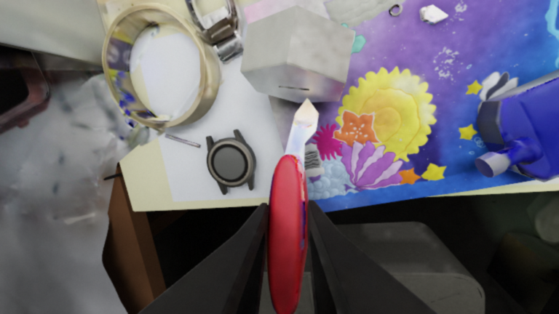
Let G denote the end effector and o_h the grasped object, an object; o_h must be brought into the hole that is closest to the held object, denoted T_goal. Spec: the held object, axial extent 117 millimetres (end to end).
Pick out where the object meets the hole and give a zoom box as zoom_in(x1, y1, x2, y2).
zoom_in(220, 50, 360, 190)
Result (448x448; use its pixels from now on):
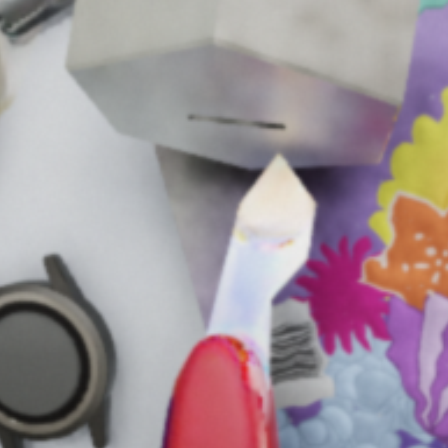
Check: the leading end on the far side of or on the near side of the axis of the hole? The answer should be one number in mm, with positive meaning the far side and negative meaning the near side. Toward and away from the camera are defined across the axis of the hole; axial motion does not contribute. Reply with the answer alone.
9
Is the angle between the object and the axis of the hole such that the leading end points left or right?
Left
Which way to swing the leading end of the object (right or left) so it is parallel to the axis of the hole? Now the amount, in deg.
4.3° right
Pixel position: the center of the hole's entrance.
(235, 121)
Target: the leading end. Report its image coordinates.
(279, 153)
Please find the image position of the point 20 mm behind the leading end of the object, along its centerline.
(269, 272)
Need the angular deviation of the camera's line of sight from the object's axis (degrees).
74.5
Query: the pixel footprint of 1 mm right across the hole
6.4
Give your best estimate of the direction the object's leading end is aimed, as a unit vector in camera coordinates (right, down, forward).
[0.09, -1.00, -0.01]
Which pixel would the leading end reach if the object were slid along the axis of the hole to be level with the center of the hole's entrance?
(281, 146)
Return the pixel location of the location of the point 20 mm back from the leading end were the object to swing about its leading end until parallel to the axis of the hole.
(260, 271)
